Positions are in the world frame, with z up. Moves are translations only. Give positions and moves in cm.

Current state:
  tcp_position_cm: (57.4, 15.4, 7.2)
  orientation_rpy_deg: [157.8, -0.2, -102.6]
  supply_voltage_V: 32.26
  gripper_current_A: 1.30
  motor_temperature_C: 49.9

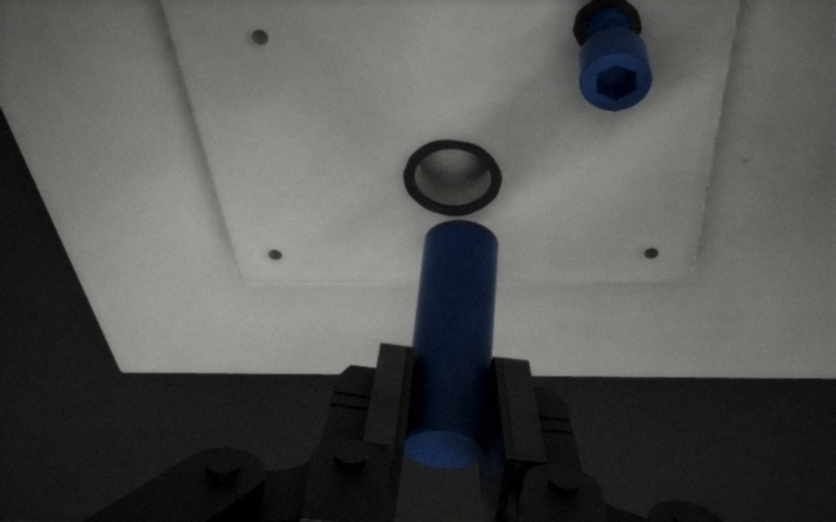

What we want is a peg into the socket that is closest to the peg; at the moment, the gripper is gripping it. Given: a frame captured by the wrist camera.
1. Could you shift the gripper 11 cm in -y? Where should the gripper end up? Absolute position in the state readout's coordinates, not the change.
(57.4, 4.4, 7.2)
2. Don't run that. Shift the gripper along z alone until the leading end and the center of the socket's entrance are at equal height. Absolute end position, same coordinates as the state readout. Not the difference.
(57.4, 15.4, 5.8)
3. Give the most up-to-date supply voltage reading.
32.26 V
